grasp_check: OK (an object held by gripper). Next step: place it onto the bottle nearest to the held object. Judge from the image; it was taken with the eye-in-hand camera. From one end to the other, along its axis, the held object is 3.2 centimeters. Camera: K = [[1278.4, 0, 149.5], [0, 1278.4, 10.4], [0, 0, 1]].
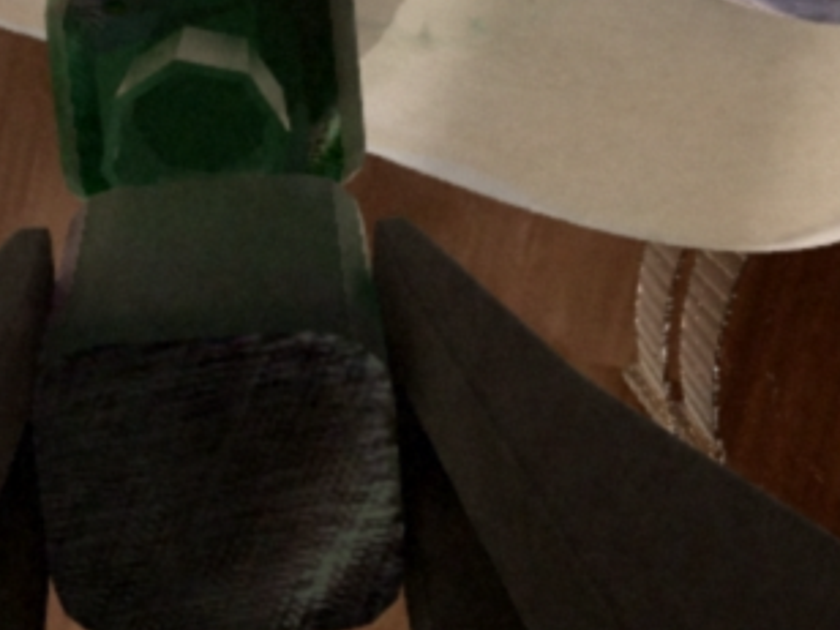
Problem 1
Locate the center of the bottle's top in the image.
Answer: [194, 152]
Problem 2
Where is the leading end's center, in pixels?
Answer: [221, 313]
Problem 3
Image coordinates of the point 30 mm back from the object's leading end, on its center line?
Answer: [218, 477]
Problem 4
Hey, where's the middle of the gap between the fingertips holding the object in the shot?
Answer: [213, 276]
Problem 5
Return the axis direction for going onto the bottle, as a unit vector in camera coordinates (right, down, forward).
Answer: [0.07, -0.13, 0.99]
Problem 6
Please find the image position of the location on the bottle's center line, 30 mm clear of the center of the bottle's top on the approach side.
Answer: [184, 222]
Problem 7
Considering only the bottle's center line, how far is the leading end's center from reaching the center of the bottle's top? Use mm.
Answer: Can't tell exactly from nearly end-on: probably 26 to 42 mm. A look from the side would help.
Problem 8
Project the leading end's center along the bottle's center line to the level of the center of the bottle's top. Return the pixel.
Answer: [224, 230]
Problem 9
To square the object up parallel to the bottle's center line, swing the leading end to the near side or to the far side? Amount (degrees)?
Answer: Far side, 4°
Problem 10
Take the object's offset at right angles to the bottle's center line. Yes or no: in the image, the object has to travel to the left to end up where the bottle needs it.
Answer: Yes
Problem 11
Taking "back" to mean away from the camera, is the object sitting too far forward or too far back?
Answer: too far back
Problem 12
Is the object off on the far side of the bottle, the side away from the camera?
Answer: Yes
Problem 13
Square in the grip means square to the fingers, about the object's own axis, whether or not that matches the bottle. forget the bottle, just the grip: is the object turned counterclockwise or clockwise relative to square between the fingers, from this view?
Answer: counterclockwise
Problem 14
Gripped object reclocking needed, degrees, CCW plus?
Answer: -3°
